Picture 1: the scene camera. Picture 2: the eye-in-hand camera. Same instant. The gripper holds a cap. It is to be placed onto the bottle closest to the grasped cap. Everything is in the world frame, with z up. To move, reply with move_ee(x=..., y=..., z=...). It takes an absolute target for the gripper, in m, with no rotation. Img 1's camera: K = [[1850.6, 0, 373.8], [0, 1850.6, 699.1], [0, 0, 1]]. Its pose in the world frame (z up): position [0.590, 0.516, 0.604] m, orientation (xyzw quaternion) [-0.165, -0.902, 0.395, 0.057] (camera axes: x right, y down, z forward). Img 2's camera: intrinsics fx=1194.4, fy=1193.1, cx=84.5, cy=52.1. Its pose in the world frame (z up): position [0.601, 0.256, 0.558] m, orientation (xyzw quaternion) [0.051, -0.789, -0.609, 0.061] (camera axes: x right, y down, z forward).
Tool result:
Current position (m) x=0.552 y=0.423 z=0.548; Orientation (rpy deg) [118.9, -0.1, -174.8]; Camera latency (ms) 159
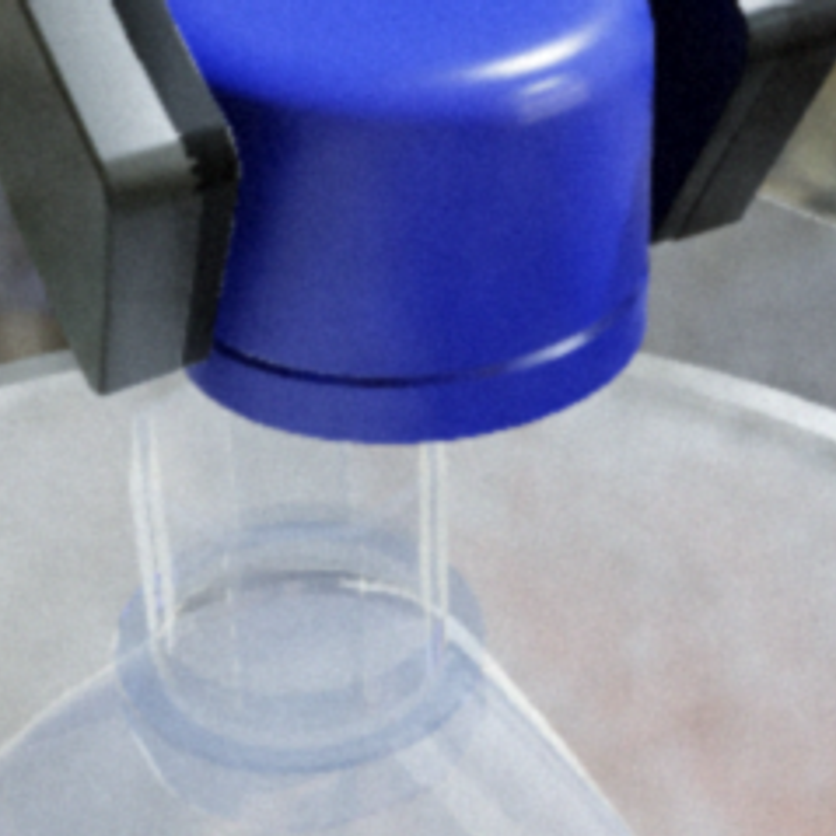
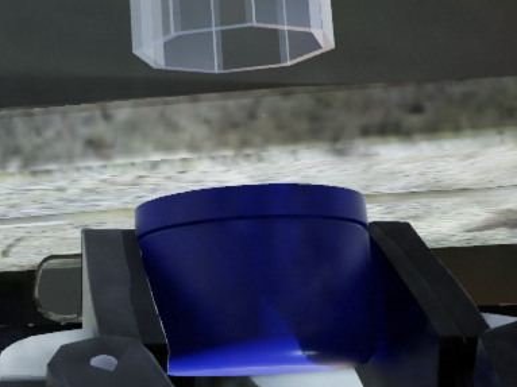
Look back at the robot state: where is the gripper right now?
x=0.552 y=0.423 z=0.548
